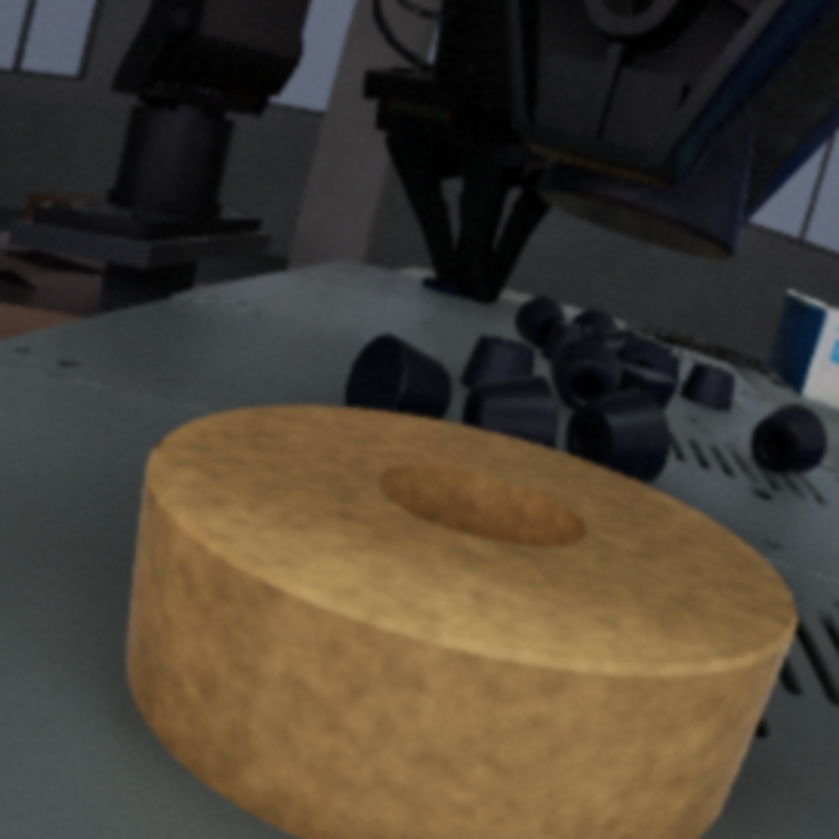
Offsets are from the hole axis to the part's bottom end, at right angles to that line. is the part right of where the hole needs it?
yes

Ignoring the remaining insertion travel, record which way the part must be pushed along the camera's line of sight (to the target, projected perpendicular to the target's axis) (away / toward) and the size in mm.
Toward, 2.9 mm

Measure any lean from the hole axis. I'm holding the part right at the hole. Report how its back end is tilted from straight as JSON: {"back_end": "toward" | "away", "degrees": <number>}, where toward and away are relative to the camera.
{"back_end": "away", "degrees": 7}

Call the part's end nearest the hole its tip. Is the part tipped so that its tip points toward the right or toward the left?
Its tip points toward the left.

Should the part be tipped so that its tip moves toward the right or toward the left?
Its tip should move toward the right.

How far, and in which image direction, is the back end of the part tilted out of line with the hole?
3° to the right
